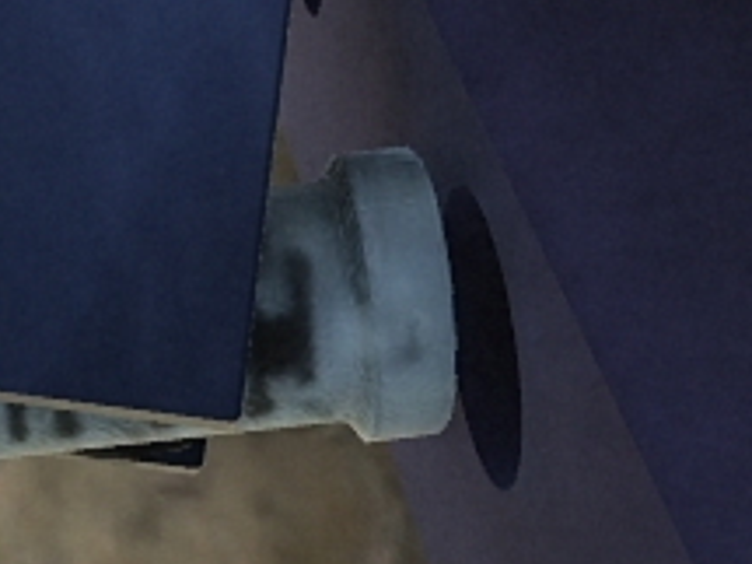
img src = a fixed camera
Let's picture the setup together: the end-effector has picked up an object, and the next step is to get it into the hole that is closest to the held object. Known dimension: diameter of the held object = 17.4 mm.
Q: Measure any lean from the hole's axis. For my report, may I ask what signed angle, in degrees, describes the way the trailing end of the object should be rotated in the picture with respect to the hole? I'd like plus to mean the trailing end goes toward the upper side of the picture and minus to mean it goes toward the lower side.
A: -2°

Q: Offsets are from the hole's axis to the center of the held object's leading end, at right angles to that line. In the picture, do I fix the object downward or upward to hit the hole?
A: Fix it downward in the picture.

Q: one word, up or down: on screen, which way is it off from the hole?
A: up
